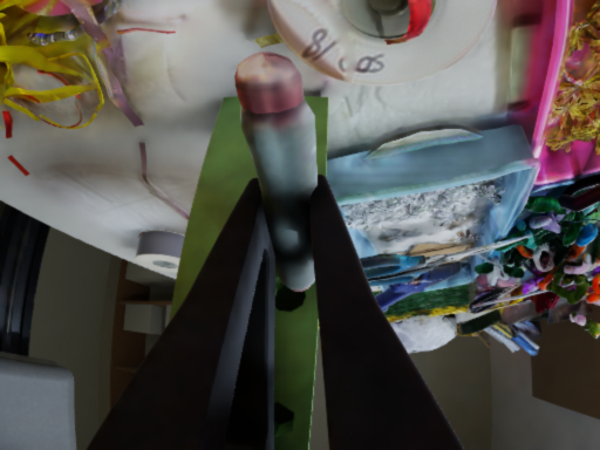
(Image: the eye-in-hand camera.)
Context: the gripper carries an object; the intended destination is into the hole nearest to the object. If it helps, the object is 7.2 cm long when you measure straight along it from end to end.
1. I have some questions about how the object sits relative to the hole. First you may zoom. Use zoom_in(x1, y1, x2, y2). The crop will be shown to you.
zoom_in(220, 160, 400, 340)
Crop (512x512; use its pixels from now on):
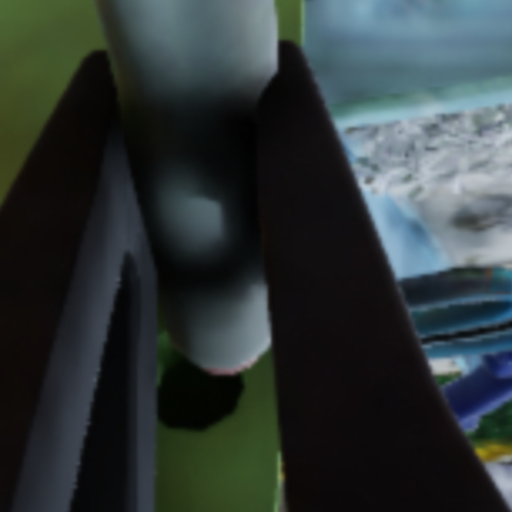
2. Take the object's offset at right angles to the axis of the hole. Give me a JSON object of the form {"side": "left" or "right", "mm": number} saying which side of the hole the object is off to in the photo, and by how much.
{"side": "right", "mm": 4.1}
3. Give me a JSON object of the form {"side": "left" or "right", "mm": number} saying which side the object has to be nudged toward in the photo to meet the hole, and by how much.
{"side": "left", "mm": 4.1}
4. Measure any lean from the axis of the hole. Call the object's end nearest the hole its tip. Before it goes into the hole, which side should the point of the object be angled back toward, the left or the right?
It should be angled back toward the left.
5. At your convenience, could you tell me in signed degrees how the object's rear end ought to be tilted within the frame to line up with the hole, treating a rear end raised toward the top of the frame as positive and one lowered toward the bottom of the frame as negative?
-14°
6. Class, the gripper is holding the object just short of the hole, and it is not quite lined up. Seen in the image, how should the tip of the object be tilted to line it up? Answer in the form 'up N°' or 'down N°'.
up 14°
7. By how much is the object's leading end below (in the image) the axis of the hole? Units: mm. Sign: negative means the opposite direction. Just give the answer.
-2.8
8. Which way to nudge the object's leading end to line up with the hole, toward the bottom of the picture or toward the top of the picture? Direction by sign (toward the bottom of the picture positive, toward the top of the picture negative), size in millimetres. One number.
2.8
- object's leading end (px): [226, 351]
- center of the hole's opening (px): [190, 376]
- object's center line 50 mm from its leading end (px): [175, 10]
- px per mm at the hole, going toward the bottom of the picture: 8.6
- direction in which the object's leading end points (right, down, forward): [0.07, 0.61, 0.79]
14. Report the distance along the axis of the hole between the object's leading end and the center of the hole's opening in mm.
Can't tell exactly when looking along the axis: about 0 to 8 mm. A side view would settle it.
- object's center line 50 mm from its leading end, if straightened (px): [194, 164]
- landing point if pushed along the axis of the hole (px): [226, 352]
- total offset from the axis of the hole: 4.9 mm
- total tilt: 14 deg
